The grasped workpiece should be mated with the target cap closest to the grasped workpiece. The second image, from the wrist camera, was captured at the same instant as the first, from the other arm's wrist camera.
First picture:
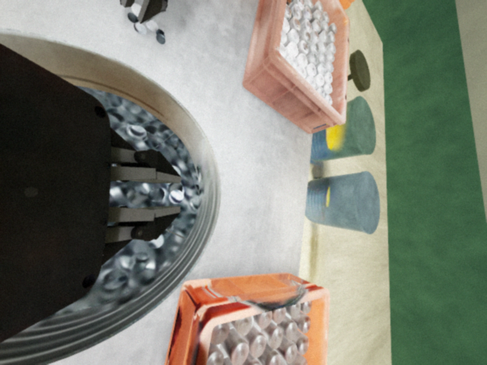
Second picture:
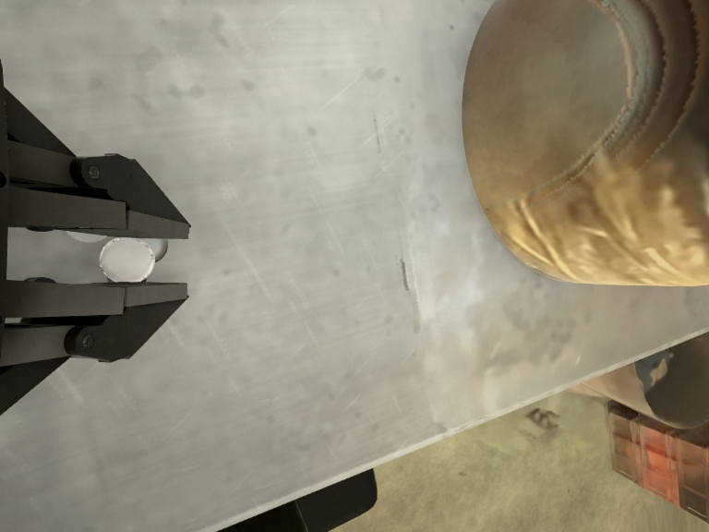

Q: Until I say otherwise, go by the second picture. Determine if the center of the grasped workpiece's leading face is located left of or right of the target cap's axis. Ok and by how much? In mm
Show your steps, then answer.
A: Leading end at (128, 260), target cap at (144, 244)
Gap along the axis ≈ 22.8 mm
Pushed straight on, it lands at (135, 257)
Its miss has a component of 9.5 px left
Scale that way ≈ 2.46 px/mm
Offset = 9.5 / 2.46 = 3.9 mm
Answer: Left, 3.9 mm
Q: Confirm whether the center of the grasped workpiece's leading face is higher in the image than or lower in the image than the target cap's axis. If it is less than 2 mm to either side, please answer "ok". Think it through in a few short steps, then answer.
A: Leading end at (128, 260), target cap at (144, 244)
Gap along the axis ≈ 22.8 mm
Pushed straight on, it lands at (135, 257)
Its miss has a component of 13.4 px down in the image
Scale that way ≈ 2.18 px/mm
Offset = 13.4 / 2.18 = 6.1 mm
Answer: Lower
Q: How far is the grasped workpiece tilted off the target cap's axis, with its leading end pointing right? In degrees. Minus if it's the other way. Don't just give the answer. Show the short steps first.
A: Leading end at (128, 260)
10 mm back along its center line: (127, 260)
If it were straight, that would be at (124, 261)
The difference has a component of 3.0 px right
At about 3.01 px/mm, that's 3.0 / 3.01 = 1.0 mm
Its rear end leans asin(1.0 / 10) = 6° that way, so its leading end points left
Answer: -6
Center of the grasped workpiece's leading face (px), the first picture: (138, 11)
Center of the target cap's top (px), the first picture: (140, 27)
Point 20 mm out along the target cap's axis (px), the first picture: (141, 17)
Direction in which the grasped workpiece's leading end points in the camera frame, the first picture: [-0.56, -0.02, 0.83]
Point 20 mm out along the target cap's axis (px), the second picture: (139, 244)
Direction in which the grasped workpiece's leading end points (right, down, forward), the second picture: [-0.47, -0.04, 0.88]
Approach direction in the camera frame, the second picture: [-0.38, -0.06, 0.92]
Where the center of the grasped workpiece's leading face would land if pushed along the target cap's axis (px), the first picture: (137, 23)
